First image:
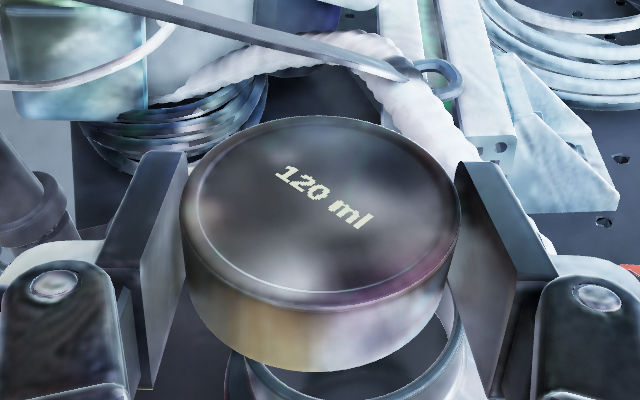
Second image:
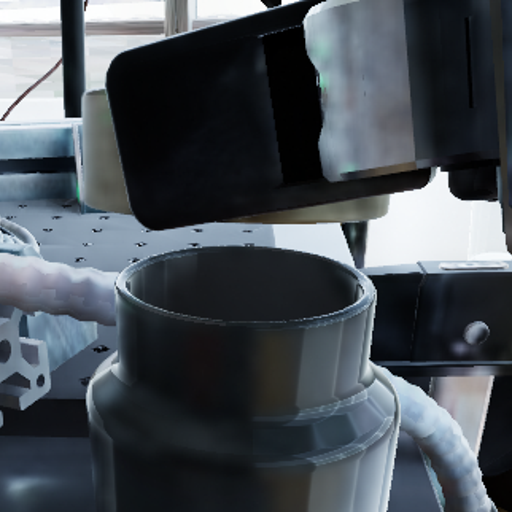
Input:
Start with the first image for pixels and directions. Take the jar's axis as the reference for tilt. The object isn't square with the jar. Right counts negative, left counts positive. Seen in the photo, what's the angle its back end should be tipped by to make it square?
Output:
8°
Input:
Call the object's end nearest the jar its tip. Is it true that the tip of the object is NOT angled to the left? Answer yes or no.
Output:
no
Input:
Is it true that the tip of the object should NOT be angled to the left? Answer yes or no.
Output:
yes
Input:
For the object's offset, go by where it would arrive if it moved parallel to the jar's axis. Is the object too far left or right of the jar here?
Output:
left
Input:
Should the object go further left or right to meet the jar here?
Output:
right
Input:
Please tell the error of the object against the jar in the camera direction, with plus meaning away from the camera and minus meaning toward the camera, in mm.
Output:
+1 mm
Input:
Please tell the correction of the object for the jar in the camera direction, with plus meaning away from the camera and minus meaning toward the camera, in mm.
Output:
-1 mm
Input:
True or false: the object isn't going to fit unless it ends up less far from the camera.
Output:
True
